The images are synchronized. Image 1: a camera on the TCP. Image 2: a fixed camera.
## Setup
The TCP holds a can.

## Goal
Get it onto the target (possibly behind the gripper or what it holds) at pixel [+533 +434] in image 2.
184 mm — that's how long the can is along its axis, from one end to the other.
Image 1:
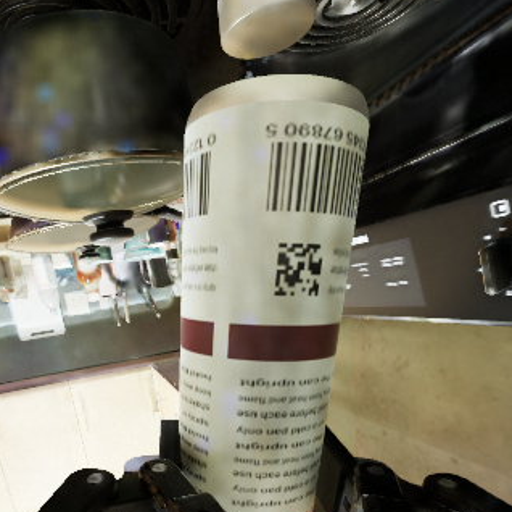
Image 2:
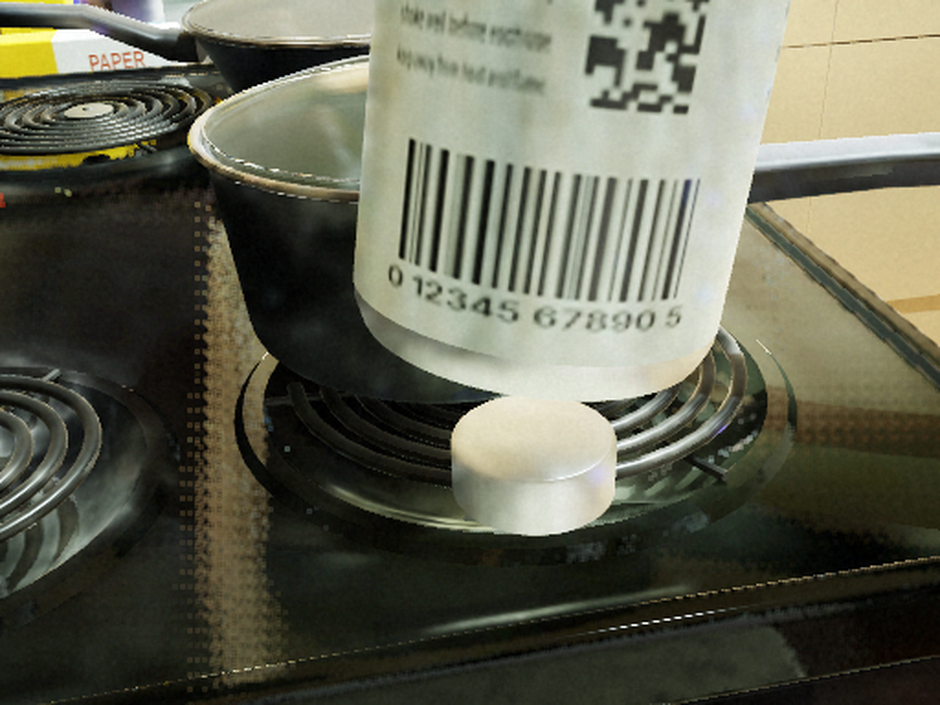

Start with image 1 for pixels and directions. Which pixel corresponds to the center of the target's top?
(267, 34)
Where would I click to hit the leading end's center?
(275, 112)
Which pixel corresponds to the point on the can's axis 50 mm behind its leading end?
(260, 290)
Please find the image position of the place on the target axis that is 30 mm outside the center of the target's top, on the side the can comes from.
(276, 155)
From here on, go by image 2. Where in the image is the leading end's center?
(530, 328)
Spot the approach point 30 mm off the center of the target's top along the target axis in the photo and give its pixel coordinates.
(533, 258)
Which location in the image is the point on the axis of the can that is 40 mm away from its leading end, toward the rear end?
(571, 50)
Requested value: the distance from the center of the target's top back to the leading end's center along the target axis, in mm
19.0 mm
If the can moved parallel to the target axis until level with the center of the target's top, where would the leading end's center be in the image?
(530, 435)
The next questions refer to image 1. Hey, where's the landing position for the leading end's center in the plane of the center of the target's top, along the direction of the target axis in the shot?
(269, 33)
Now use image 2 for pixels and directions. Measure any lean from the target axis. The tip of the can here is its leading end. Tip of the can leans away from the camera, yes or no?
No
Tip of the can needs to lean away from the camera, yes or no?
Yes
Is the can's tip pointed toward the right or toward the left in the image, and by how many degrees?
Toward the left, 8°
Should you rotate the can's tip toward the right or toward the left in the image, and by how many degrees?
Toward the right, 8°
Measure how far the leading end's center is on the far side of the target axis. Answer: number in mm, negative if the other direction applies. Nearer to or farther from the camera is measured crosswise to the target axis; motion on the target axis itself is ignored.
-0.4
